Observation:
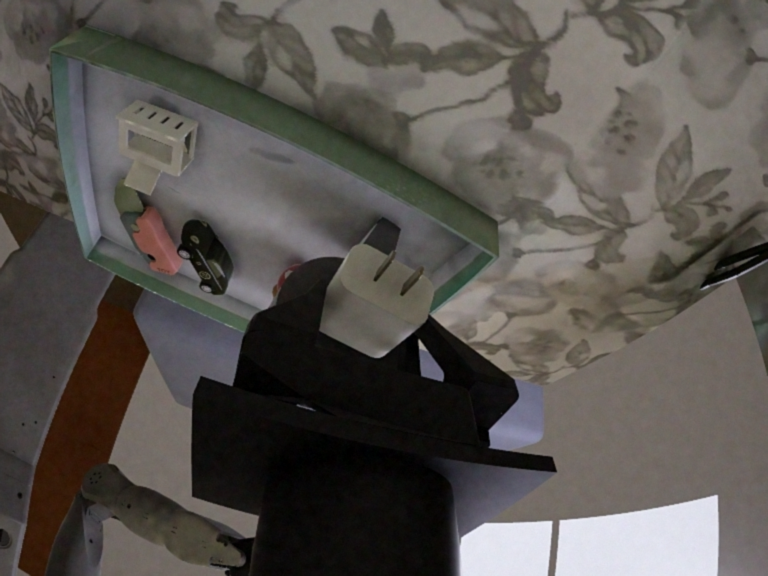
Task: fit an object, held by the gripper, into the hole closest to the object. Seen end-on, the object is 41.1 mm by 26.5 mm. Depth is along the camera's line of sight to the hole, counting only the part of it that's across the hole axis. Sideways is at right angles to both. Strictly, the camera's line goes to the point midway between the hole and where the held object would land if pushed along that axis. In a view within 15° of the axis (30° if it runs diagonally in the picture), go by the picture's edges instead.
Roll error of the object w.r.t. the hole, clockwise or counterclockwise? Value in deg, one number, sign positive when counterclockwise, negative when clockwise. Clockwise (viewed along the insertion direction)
+2
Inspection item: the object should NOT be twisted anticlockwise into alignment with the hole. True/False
True
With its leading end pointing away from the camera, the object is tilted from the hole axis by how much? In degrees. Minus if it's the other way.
+3
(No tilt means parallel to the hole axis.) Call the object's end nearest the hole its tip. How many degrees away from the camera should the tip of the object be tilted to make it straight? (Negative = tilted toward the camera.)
-3°
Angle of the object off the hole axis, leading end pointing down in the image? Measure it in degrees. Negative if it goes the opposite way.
+4
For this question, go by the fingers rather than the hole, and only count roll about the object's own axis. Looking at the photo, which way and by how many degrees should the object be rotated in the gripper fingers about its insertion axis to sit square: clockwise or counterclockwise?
counterclockwise, 9°
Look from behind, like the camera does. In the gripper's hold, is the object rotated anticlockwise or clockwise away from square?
It's rotated clockwise by 9 degrees.
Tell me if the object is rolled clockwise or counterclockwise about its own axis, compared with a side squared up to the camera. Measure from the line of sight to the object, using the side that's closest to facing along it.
counterclockwise
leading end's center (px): x=354, y=323
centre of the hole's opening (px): x=347, y=319
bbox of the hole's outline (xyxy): [306, 284, 384, 356]
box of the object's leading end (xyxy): [312, 289, 393, 358]
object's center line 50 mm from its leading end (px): x=398, y=273
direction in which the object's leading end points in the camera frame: [-0.41, 0.47, 0.78]
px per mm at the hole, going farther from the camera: 1.6
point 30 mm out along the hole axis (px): x=374, y=295
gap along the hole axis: 6 mm
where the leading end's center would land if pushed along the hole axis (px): x=349, y=327
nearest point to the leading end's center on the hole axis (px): x=352, y=315
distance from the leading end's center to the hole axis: 4 mm
